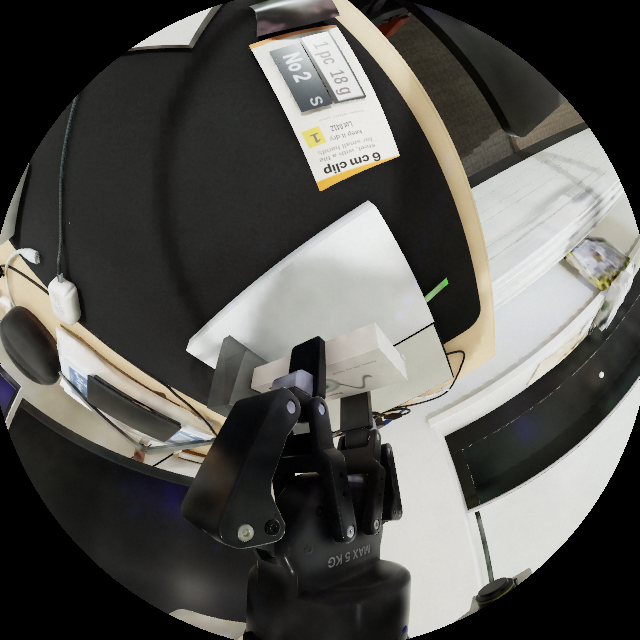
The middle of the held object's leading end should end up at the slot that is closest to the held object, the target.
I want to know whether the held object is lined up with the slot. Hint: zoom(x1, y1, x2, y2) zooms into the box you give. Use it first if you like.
zoom(210, 240, 450, 480)
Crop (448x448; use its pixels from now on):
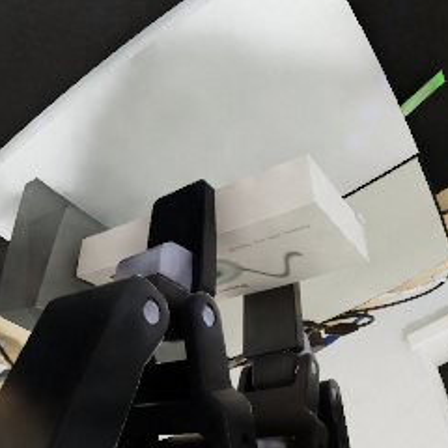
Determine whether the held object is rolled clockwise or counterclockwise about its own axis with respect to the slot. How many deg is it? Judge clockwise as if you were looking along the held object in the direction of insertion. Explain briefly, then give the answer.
Across its leading end, its midline runs from (122, 296) to (126, 261)
Matched to the slot, that would run from (120, 296) to (127, 262)
So it's rolled about 6° counterclockwise
Answer: Counterclockwise, 6 degrees
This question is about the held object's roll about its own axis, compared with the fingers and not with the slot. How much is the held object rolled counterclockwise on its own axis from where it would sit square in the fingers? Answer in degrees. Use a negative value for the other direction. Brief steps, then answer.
Across its leading end, its midline runs from (122, 296) to (126, 261)
Square in the fingers, that would run from (120, 296) to (127, 262)
So it's rolled about 6° counterclockwise
Answer: +6
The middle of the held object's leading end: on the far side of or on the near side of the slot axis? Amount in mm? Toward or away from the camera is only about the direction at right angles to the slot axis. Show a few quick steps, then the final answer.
Leading end at (124, 279), slot at (124, 283)
Gap along the axis ≈ 2.7 mm
Pushed straight in, it lands at (119, 280)
Its miss has a component of 3.6 px to the near side
Scale that way ≈ 1.65 px/mm
Offset = 3.6 / 1.65 = 2.2 mm
Answer: Near side, 2.2 mm
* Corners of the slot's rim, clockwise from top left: (83, 235), (166, 288), (161, 325), (72, 276)
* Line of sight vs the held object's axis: 46 degrees
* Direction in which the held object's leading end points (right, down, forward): [-0.81, 0.36, 0.46]
